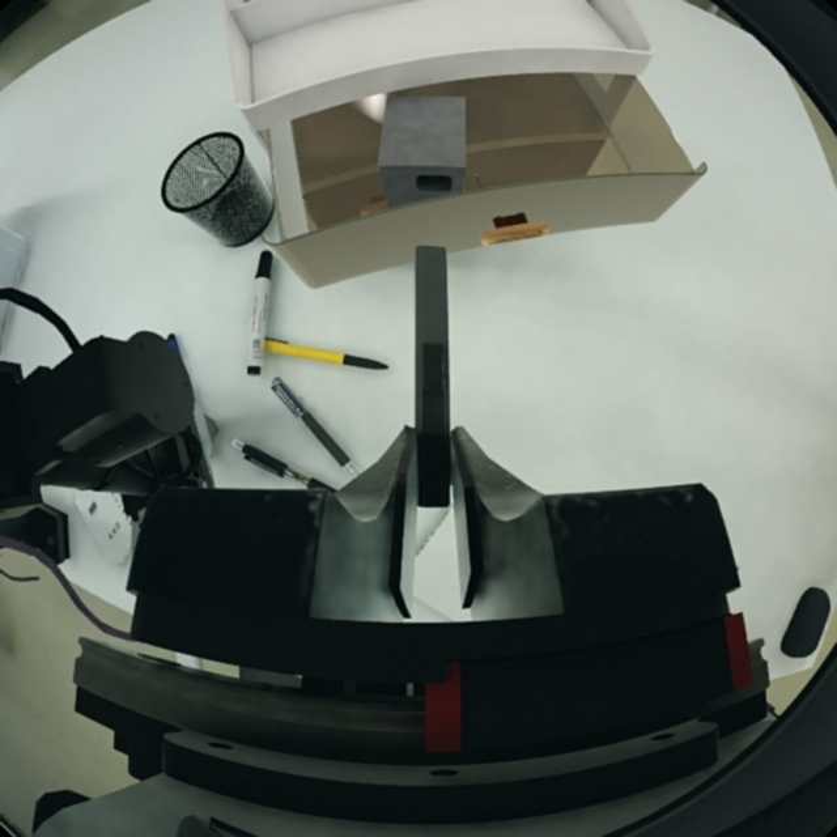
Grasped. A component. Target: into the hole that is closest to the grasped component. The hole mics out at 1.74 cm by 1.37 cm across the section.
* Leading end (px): [430, 249]
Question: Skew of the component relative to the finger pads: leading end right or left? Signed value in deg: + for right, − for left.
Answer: +0.7
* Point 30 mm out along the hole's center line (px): [431, 235]
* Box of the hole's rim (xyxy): [415, 175, 452, 191]
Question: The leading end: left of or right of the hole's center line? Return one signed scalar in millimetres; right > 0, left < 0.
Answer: -0.3
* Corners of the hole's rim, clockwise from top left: [415, 175], [452, 176], [451, 191], [416, 190]
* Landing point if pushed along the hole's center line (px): [433, 172]
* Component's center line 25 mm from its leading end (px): [430, 302]
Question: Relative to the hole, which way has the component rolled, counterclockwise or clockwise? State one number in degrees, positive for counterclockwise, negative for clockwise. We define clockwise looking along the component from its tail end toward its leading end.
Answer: -6.6
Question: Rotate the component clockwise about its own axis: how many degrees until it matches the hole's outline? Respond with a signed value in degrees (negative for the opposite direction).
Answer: -6.6
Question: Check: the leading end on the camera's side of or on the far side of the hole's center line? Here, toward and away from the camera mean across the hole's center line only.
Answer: Camera's side
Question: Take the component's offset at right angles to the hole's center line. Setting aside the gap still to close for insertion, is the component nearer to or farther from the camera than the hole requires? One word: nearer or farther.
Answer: nearer
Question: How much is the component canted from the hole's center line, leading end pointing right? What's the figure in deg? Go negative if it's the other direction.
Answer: -3.0
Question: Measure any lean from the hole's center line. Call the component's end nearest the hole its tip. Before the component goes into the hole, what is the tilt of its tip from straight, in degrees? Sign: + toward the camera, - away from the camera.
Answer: -4.7°
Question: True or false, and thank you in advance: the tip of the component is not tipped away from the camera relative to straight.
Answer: False
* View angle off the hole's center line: 54.7°
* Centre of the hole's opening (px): [433, 183]
